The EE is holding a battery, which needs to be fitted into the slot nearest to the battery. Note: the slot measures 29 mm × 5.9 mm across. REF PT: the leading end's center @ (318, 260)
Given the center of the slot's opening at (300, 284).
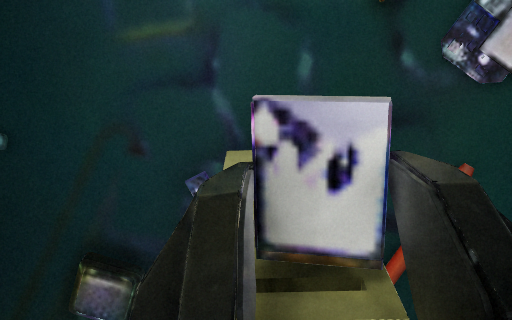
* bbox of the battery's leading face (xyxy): [255, 251, 382, 271]
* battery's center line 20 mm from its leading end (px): (319, 174)
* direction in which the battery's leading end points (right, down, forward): [0.02, 0.95, 0.30]
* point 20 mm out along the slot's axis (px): (300, 202)
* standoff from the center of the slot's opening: 6.5 mm
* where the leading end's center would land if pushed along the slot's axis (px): (318, 286)
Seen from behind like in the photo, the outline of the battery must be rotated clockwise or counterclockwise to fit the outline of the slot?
counterclockwise
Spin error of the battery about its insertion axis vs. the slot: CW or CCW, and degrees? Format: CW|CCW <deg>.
CW 12.3
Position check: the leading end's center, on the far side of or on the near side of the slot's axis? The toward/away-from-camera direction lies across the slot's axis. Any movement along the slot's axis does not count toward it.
near side
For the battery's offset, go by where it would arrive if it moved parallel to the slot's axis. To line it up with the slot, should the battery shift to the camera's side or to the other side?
the other side
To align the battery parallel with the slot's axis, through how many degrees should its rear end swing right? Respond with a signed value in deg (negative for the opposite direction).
-0.1
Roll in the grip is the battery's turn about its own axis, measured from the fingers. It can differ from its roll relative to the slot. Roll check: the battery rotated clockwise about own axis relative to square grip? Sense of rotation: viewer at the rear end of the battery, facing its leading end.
yes
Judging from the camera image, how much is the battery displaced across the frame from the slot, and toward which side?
4.0 mm toward the right
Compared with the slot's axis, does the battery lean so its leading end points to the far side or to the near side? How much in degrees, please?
0.4° to the near side
